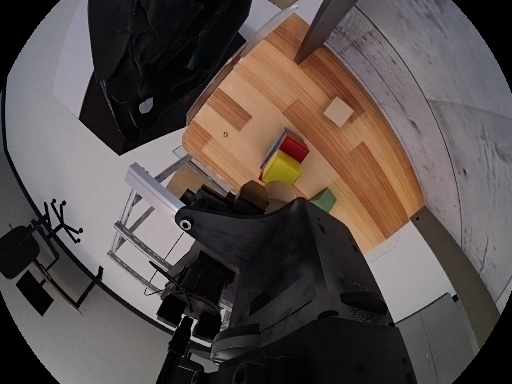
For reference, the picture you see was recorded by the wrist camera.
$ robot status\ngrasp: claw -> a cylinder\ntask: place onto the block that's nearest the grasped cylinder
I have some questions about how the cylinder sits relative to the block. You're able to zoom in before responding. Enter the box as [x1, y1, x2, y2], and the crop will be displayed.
[220, 140, 320, 240]
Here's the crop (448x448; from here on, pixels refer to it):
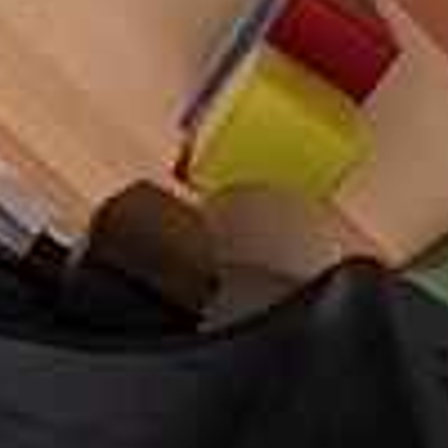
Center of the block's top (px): (275, 164)
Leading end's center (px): (256, 252)
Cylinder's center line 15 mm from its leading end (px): (253, 298)
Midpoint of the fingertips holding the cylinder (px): (245, 295)
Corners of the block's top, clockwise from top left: (255, 74), (370, 147), (293, 247), (183, 181)
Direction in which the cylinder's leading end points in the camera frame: [0.13, -0.47, 0.87]
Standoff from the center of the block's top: 34 mm
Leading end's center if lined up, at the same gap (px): (271, 240)
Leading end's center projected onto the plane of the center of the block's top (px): (263, 175)
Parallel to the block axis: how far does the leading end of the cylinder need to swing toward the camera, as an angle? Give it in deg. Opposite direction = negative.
0
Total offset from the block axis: 4 mm
